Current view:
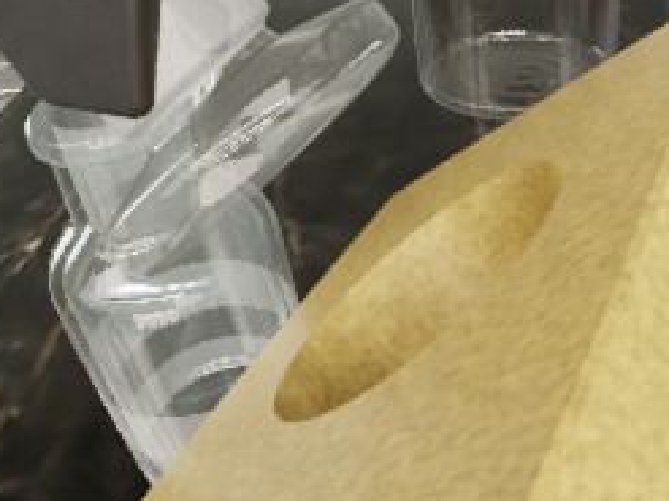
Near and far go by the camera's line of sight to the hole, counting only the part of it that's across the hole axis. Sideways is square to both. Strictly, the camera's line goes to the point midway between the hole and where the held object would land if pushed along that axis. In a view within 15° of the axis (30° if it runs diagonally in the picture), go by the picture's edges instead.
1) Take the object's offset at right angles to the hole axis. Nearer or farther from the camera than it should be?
farther
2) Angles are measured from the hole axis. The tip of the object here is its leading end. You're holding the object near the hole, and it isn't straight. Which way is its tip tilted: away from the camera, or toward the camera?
away
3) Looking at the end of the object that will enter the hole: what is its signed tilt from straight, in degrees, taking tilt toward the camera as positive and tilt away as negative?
-6°
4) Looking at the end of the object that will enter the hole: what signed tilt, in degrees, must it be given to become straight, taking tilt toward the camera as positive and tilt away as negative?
6°
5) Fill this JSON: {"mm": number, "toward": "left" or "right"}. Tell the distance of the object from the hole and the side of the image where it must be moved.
{"mm": 3, "toward": "right"}
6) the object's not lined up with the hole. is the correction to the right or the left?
to the right
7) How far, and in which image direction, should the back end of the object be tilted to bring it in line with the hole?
2° to the right
